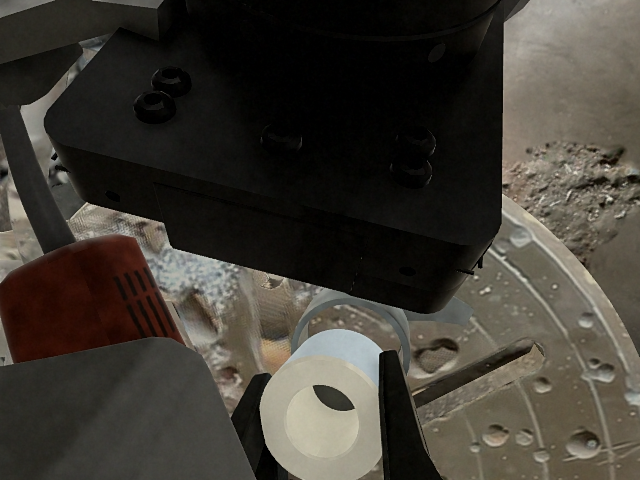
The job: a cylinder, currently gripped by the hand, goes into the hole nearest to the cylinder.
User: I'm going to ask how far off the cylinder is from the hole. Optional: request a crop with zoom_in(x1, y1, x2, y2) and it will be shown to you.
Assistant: zoom_in(190, 200, 470, 480)
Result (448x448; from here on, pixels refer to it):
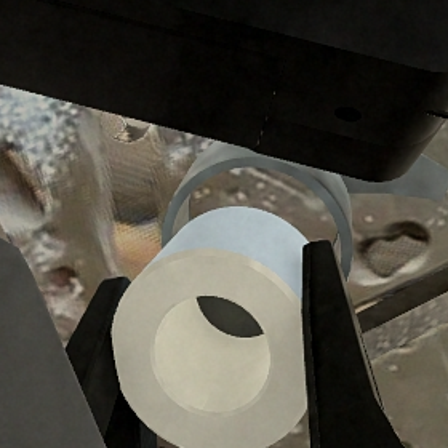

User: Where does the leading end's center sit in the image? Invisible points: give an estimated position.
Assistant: (242, 289)

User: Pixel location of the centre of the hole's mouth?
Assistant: (254, 249)

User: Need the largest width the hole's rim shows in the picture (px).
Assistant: 172 px

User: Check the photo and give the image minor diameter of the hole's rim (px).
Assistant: 158 px

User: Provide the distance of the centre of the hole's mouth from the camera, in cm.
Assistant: 16.1 cm

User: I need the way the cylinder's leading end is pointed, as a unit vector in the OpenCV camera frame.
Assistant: [0.20, -0.04, 0.98]

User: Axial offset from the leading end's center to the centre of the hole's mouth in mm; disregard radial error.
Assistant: 4 mm

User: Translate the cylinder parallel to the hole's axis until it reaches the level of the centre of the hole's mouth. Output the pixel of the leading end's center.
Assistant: (244, 281)

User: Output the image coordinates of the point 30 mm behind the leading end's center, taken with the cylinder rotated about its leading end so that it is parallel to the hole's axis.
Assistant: (221, 372)

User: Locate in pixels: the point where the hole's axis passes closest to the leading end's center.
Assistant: (252, 256)

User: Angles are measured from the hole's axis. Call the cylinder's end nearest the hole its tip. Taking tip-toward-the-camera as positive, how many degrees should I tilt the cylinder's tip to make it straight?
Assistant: 6 degrees

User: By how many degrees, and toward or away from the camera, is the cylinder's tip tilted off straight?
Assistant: 6 degrees, away from the camera.

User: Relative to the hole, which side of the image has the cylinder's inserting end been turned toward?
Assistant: Right

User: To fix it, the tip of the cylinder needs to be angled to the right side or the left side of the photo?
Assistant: It needs to be angled to the left side.

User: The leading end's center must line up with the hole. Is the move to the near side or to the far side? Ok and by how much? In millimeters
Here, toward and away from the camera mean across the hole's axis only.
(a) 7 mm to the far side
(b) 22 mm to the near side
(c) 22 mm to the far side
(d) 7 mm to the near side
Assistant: d

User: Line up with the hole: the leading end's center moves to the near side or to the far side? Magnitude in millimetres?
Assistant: near side, 7 mm

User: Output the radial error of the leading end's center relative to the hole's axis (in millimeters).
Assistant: 8 mm
